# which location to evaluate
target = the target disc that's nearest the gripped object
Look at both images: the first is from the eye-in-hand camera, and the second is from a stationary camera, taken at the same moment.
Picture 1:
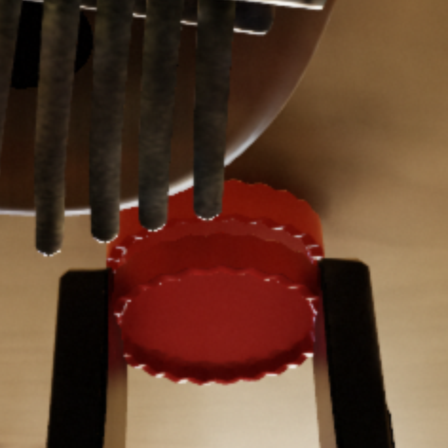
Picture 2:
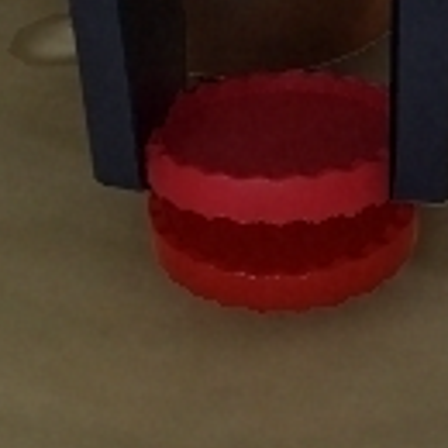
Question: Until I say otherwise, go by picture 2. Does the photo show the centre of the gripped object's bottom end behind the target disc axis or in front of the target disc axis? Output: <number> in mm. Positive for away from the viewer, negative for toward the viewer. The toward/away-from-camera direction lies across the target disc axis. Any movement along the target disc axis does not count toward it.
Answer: -0.3
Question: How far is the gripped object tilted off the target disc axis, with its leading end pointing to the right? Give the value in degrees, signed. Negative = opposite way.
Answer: -1
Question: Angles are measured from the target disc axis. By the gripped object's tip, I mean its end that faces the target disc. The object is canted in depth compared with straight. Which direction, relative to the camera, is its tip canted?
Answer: Toward the camera
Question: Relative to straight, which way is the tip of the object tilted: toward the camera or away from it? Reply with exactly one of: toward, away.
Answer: toward
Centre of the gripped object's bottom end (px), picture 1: x=217, y=296
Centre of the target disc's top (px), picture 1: x=215, y=269
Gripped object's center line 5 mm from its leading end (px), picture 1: x=217, y=326
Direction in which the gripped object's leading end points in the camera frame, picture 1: [-0.02, -0.79, 0.62]
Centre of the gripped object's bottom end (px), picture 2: x=278, y=165
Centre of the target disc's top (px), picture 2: x=279, y=193
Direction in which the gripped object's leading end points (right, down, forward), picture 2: [0.14, 0.87, 0.48]
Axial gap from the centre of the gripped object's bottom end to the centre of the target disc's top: 4.2 mm
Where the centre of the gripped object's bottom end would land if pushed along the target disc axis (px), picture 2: x=279, y=194
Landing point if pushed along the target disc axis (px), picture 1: x=216, y=270
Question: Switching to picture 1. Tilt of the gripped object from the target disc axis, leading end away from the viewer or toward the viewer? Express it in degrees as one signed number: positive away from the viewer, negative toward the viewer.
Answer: 9
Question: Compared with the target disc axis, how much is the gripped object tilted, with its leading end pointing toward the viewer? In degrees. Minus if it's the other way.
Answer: -9
